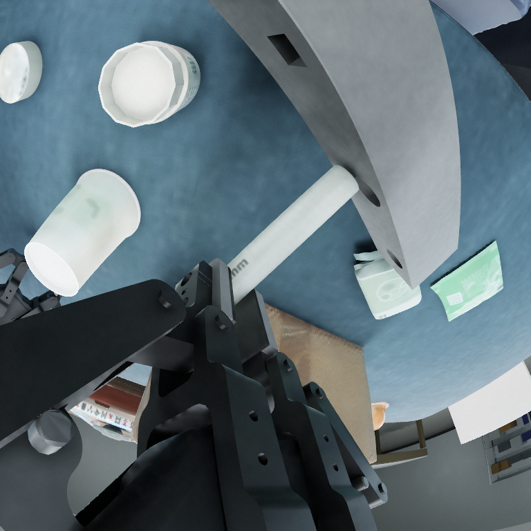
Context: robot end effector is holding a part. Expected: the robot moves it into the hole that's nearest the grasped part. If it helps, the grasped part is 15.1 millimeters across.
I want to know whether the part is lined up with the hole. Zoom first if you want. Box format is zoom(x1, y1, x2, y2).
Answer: zoom(240, 90, 430, 280)
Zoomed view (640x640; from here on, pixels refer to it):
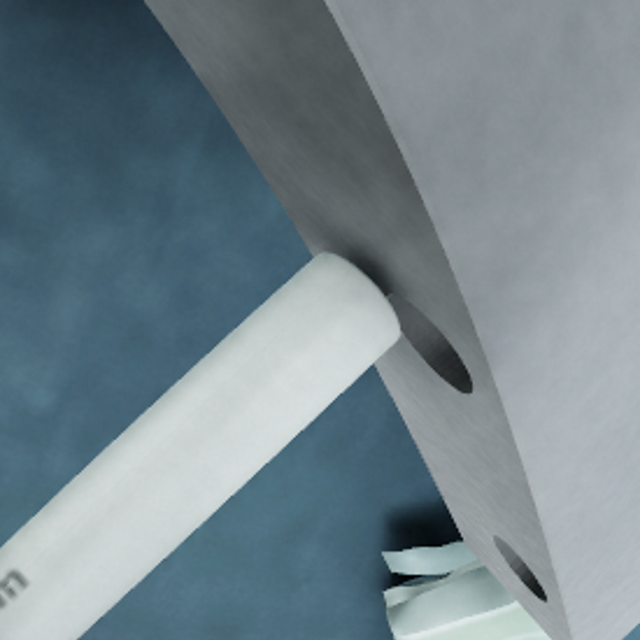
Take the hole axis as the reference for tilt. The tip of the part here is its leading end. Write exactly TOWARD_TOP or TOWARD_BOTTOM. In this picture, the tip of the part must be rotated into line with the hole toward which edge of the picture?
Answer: TOWARD_BOTTOM
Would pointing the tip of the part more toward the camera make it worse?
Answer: No
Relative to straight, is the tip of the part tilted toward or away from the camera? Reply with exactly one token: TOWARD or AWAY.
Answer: AWAY
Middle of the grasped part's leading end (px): (360, 294)
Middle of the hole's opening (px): (429, 344)
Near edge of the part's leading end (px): (373, 279)
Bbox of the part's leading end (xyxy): [318, 249, 402, 339]
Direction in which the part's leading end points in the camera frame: [0.73, -0.68, -0.11]
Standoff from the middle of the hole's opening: 2.9 mm
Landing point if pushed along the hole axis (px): (376, 281)
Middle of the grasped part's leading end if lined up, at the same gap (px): (413, 357)
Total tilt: 7 degrees
